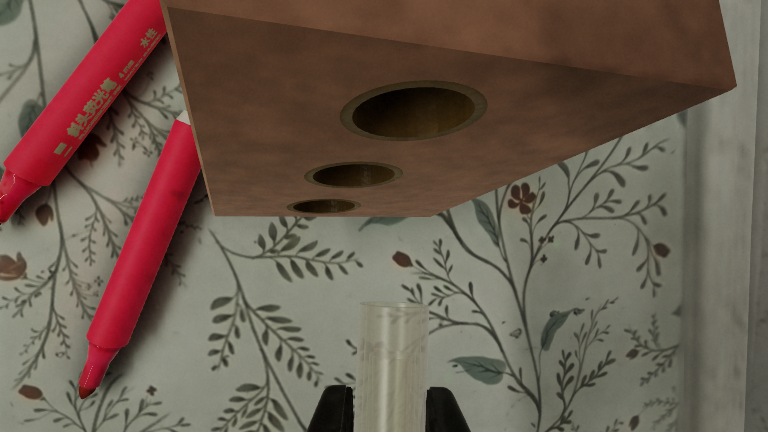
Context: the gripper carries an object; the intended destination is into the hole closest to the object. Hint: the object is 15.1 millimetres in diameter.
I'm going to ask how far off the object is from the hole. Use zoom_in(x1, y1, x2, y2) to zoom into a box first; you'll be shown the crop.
zoom_in(170, 62, 540, 432)
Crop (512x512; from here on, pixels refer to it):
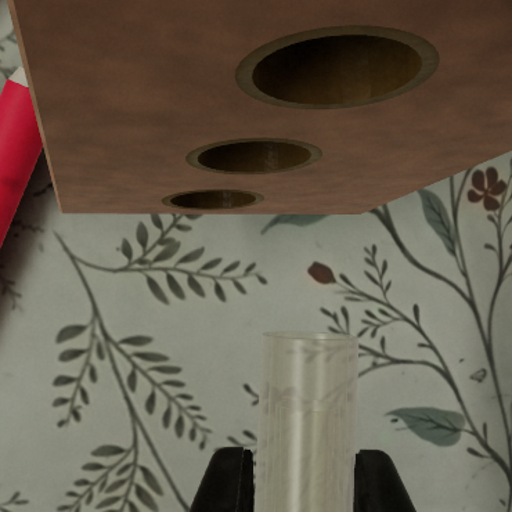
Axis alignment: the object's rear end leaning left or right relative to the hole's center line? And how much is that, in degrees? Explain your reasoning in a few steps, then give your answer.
Leading end at [310, 335]
20 mm back along its center line: [305, 468]
If it were straight, that would be at [318, 470]
The difference has a component of 12.5 px left
At about 6.6 px/mm, that's 12.5 / 6.6 = 1.9 mm
Its rear end leans asin(1.9 / 20) = 5° that way, so its leading end points right
Answer: 5° left
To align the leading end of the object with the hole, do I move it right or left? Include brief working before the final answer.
Leading end at [310, 335], hole at [254, 158]
Gap along the axis ≈ 28.4 mm
Pushed straight in, it lands at [299, 159]
Its miss has a component of 45.0 px right
Scale that way ≈ 6.14 px/mm
Offset = 45.0 / 6.14 = 7.3 mm
Answer: left
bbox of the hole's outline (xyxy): [197, 141, 310, 172]
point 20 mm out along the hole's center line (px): [260, 282]
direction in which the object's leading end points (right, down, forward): [0.04, -0.99, 0.13]
